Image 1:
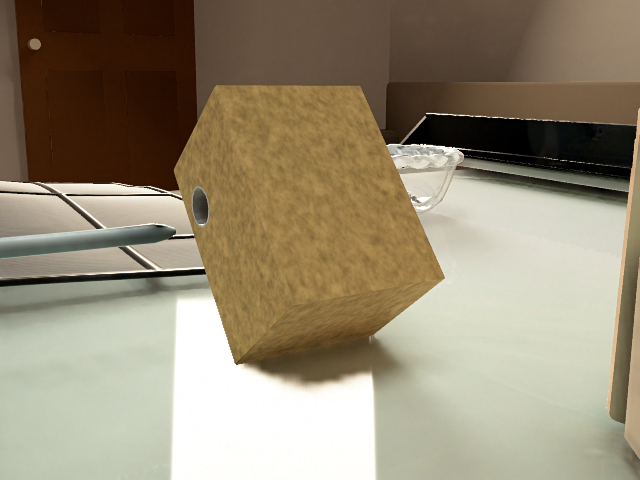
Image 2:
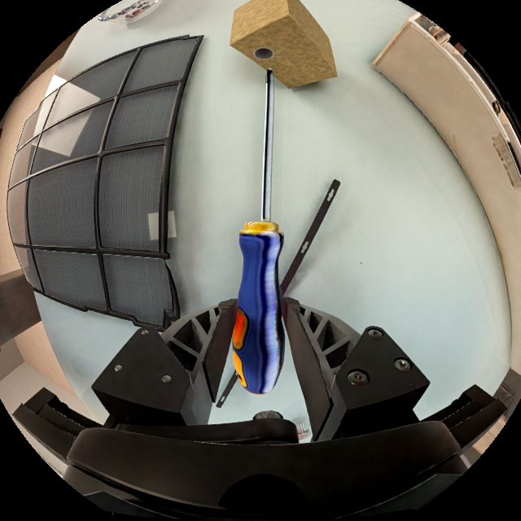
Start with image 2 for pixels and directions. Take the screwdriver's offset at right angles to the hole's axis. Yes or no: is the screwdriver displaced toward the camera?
No
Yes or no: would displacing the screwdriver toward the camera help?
Yes
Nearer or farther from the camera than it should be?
farther
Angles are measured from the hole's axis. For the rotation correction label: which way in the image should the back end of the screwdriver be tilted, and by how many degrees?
Right, 2°
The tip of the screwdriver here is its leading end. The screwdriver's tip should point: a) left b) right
a
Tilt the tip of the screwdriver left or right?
Left
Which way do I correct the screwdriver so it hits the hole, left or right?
left
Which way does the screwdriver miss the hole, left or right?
right
